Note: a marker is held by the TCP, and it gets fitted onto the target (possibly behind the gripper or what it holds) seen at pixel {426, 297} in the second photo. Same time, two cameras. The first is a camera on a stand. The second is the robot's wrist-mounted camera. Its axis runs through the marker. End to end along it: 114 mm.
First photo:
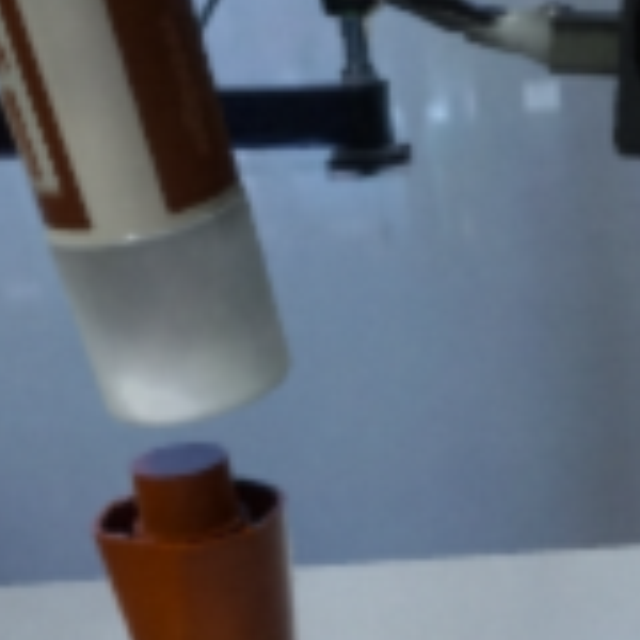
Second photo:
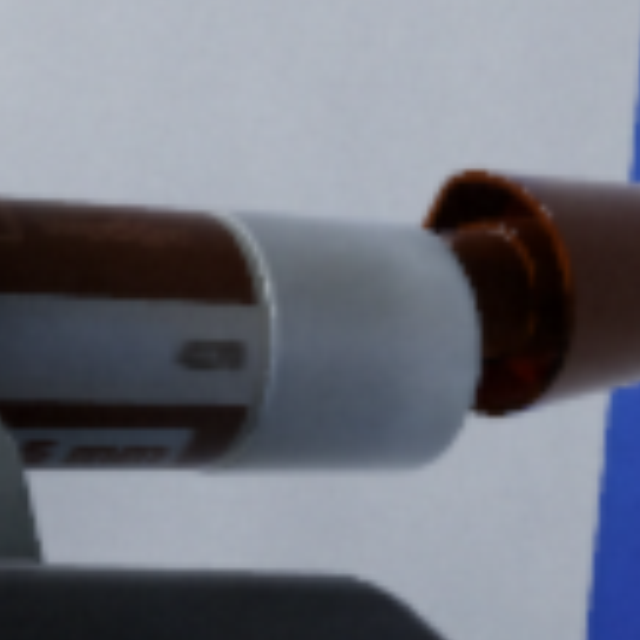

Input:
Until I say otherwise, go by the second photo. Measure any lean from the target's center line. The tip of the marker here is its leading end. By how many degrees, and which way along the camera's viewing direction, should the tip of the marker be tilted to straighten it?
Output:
4° away from the camera
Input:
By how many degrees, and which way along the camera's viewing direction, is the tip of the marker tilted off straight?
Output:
4° toward the camera
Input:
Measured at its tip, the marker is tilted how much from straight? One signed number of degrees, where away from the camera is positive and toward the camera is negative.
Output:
-4°
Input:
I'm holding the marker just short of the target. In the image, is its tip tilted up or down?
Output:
Down
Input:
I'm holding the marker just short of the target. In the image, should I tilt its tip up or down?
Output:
Up
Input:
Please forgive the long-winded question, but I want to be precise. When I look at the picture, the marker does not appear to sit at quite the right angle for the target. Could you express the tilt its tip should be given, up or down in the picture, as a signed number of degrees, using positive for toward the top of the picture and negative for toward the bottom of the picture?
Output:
+6°
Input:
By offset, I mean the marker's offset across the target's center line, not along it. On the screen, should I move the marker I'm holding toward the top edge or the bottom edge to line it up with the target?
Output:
top
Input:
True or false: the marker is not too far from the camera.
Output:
True
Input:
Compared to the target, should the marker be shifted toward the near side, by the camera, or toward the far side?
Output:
Toward the far side, 2.8 mm.
